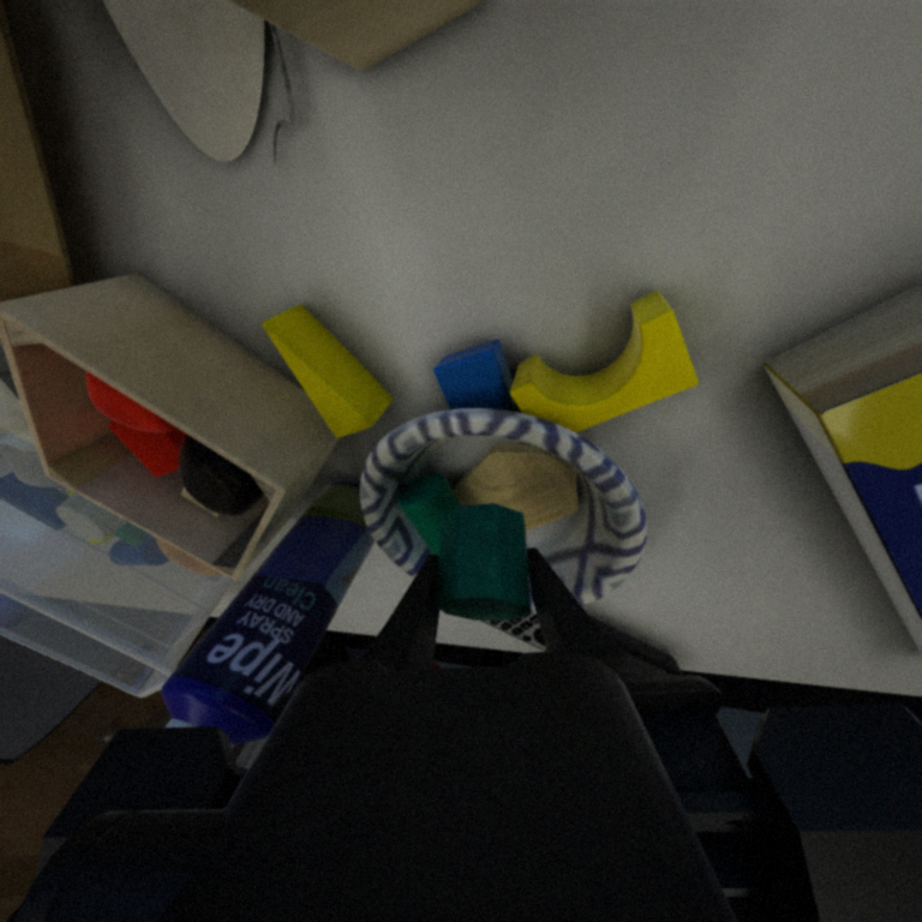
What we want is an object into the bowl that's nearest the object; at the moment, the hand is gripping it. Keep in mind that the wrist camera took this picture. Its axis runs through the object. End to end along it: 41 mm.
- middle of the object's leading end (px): (484, 522)
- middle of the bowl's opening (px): (487, 536)
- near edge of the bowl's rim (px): (512, 438)
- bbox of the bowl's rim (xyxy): [374, 435, 620, 605]
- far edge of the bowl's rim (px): (471, 598)
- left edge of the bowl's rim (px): (373, 506)
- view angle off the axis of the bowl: 51°
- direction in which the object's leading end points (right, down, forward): [0.03, -0.81, 0.59]
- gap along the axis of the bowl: 9.2 mm
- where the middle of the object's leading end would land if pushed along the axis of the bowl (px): (487, 508)
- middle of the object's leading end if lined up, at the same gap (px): (484, 550)
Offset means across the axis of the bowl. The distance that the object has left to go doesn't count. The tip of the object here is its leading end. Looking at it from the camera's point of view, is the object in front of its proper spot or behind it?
front
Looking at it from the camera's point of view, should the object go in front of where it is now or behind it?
behind
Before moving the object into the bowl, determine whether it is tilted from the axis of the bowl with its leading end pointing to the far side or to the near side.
near side
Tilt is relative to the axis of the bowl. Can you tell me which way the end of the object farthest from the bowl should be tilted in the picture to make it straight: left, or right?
Left
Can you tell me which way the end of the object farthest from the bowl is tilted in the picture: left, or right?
Right
